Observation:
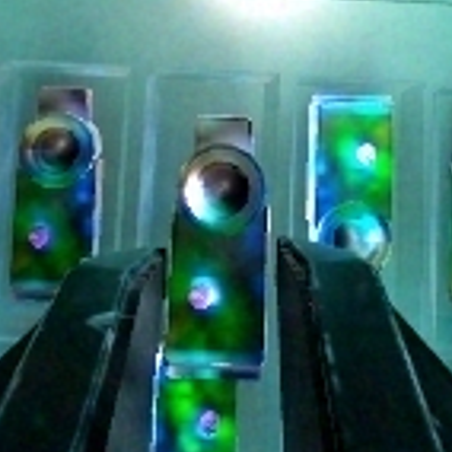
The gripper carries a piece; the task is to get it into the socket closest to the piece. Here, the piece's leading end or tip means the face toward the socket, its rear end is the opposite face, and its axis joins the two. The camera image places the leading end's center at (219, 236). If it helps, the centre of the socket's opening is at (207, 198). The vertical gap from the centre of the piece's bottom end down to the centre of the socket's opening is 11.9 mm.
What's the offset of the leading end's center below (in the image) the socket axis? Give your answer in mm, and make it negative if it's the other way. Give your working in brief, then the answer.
Leading end at (219, 236), socket at (207, 198)
Gap along the axis ≈ 11.9 mm
Pushed straight in, it lands at (216, 223)
Its miss has a component of 24.8 px toward the bottom of the picture
Scale that way ≈ 6.48 px/mm
Offset = 24.8 / 6.48 = 3.8 mm
Answer: 3.8
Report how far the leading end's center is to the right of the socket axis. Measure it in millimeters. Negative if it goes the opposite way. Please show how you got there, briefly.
Leading end at (219, 236), socket at (207, 198)
Gap along the axis ≈ 11.9 mm
Pushed straight in, it lands at (216, 223)
Its miss has a component of 9.5 px right
Scale that way ≈ 6.32 px/mm
Offset = 9.5 / 6.32 = 1.5 mm
Answer: 1.5
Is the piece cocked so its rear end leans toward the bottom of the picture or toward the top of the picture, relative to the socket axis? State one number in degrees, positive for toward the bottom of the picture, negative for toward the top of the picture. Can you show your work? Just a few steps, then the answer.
Leading end at (219, 236)
10 mm back along its center line: (219, 241)
If it were straight, that would be at (222, 251)
The difference has a component of 9.1 px toward the top of the picture
At about 8.13 px/mm, that's 9.1 / 8.13 = 1.1 mm
Its rear end leans asin(1.1 / 10) = 6° that way, so its leading end points toward the bottom of the picture
Answer: -6
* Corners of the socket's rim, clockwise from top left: (147, 65), (280, 73), (269, 335), (130, 330)
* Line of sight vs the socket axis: 7°
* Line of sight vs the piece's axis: 4°
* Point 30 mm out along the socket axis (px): (213, 231)
